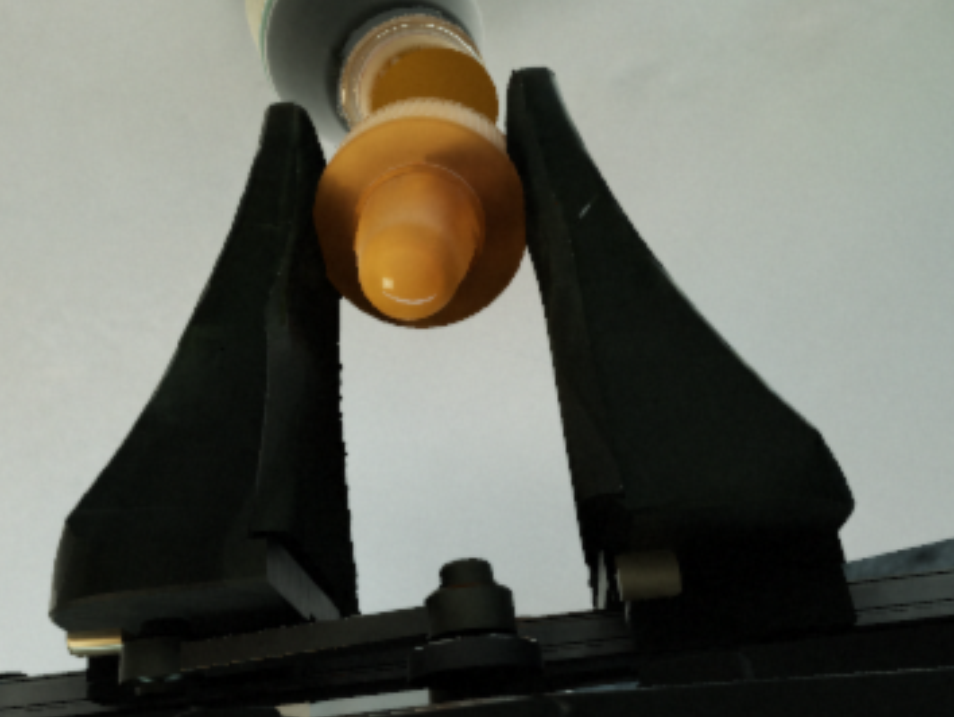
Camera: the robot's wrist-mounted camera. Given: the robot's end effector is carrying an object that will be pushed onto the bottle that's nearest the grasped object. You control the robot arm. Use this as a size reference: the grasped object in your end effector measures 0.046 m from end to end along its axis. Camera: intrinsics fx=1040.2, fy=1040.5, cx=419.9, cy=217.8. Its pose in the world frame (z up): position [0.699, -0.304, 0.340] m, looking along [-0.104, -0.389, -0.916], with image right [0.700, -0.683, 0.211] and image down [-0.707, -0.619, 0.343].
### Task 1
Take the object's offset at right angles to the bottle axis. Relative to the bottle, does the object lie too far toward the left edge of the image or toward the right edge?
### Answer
It lies too far toward the left edge.

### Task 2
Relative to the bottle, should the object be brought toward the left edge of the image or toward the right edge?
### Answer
It should be brought toward the right edge.

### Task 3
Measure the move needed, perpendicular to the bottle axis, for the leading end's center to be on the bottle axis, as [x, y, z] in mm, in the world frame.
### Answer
[9.4, -6.2, 0.0]

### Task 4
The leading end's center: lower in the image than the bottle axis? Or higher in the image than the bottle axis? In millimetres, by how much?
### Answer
2.1 mm lower

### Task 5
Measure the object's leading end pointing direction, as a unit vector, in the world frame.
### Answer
[0.09, -0.28, -0.96]

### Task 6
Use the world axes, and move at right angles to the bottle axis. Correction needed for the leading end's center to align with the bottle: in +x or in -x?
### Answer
+x

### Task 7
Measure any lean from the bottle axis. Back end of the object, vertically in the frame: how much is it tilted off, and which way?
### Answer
8°, up

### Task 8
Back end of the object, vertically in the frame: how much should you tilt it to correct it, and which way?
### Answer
8°, down

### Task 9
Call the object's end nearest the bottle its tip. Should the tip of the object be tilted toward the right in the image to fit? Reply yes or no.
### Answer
no
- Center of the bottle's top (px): (435, 112)
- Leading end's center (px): (426, 198)
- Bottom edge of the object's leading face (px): (425, 294)
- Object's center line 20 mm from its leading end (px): (419, 227)
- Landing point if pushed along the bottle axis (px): (378, 126)
